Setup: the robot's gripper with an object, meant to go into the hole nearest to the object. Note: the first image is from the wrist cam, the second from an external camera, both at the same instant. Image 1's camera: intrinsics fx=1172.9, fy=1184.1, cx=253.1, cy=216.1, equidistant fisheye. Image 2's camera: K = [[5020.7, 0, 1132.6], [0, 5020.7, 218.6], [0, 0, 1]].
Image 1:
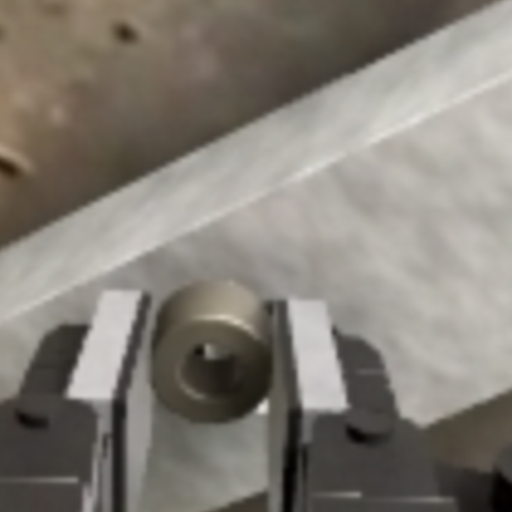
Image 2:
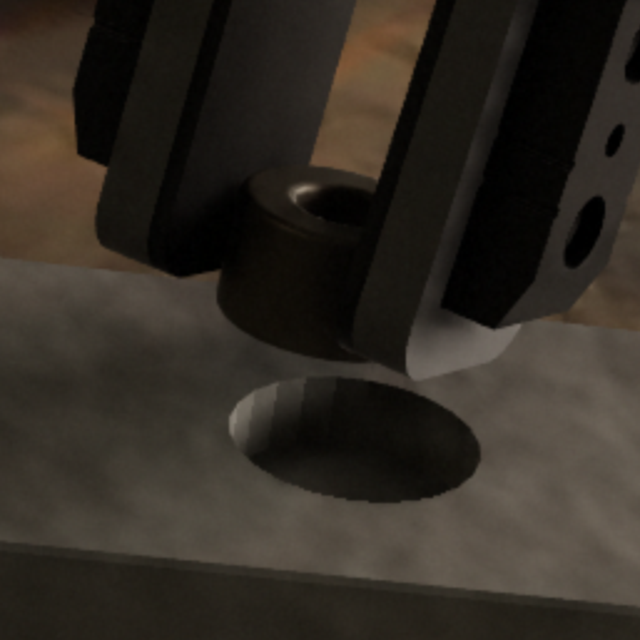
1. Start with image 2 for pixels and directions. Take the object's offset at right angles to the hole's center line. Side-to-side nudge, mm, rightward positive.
4.8 mm
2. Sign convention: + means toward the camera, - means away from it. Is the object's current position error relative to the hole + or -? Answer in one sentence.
The error is -.
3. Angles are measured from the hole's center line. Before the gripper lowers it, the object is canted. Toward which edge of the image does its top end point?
Right
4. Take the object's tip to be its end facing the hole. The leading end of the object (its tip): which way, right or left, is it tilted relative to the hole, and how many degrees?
Left, 4°
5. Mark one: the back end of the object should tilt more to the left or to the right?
left
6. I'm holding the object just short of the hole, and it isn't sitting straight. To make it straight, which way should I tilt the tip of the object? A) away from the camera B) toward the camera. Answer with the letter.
A
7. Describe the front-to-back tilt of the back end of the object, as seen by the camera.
Leaning away from the camera
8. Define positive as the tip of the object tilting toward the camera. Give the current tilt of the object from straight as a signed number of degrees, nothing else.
5
